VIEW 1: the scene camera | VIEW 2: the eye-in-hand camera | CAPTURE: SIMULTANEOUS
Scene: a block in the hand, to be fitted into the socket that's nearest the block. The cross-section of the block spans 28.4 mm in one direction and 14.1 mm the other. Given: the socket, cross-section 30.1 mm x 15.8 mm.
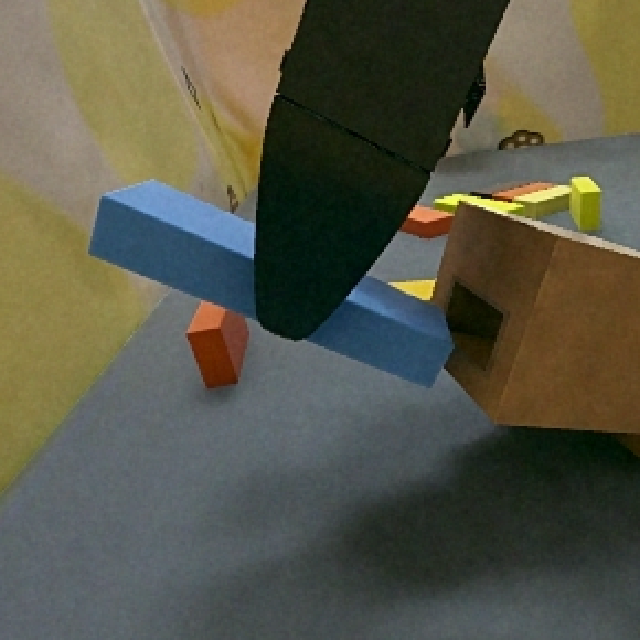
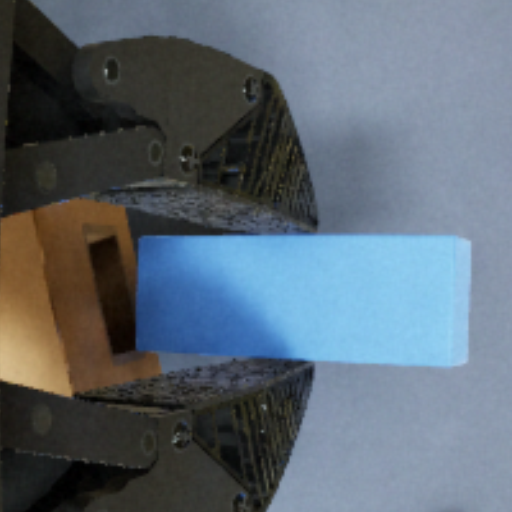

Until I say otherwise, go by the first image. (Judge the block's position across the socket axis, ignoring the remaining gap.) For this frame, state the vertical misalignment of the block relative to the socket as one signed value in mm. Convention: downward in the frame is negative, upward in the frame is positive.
-7.6 mm
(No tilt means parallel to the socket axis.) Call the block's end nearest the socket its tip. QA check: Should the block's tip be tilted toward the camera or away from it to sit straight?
The tip should be tilted 10° away from the camera.
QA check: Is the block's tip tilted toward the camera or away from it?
The tip is tilted 10° toward the camera.
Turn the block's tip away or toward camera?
away
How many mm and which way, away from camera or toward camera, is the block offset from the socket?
4.9 mm away from the camera.
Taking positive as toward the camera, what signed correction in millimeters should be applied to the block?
+4.9 mm
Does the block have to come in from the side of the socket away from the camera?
Yes
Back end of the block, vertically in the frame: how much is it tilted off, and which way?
14°, up
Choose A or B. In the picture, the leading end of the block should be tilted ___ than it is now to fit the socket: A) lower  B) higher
B
